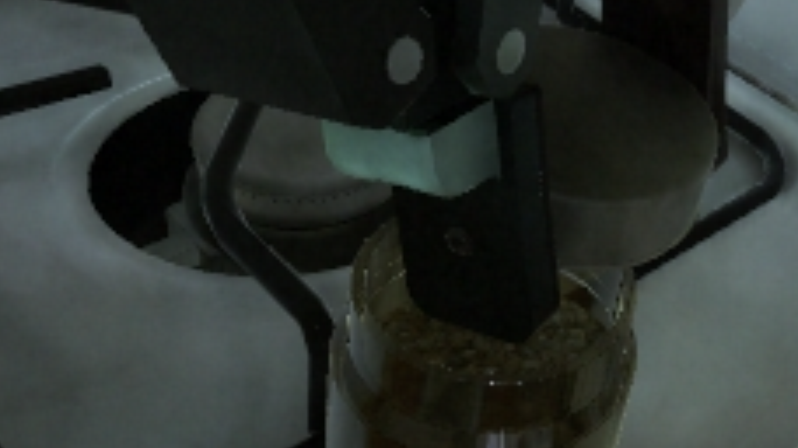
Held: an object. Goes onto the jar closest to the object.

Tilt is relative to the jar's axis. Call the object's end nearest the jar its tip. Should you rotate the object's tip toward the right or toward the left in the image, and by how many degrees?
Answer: Toward the right, 4°
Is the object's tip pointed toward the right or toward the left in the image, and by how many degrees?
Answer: Toward the left, 4°
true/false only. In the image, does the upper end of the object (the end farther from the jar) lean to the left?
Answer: false
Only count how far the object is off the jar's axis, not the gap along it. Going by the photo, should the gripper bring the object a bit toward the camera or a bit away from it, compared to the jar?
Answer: A bit toward the camera, 22.6 mm.
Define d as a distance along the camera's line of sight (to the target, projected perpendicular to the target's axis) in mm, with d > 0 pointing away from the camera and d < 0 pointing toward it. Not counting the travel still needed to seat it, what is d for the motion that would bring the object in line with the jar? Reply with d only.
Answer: -22.6
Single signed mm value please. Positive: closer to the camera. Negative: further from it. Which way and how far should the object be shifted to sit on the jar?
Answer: 22.6
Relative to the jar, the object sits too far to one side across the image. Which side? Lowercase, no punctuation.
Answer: right
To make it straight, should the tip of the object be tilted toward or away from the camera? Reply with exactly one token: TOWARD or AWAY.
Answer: TOWARD
